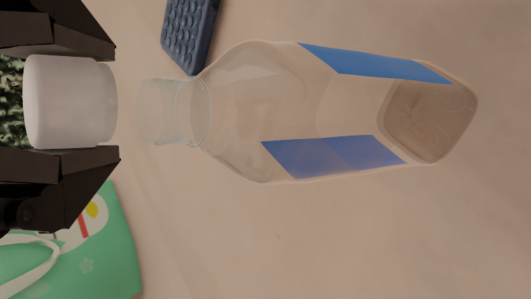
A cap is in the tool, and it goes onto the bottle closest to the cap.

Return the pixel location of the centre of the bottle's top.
(154,111)
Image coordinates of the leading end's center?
(105,103)
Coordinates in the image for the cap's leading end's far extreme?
(93,103)
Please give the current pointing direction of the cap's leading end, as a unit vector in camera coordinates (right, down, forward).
[0.78, -0.06, 0.62]
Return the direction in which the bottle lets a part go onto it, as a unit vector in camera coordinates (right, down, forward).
[0.78, -0.06, 0.63]
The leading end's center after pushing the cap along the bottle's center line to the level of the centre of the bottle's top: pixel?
(146,103)
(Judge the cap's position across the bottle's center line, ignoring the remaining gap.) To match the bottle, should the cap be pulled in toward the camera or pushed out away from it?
Pulled in
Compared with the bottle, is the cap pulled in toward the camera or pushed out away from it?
Pushed out
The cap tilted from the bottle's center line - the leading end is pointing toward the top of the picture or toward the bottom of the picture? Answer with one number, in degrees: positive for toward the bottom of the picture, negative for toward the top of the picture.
0
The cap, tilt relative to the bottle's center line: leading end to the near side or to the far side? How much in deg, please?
1° to the near side
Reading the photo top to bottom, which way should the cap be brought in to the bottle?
Toward the bottom
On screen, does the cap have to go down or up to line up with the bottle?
Down
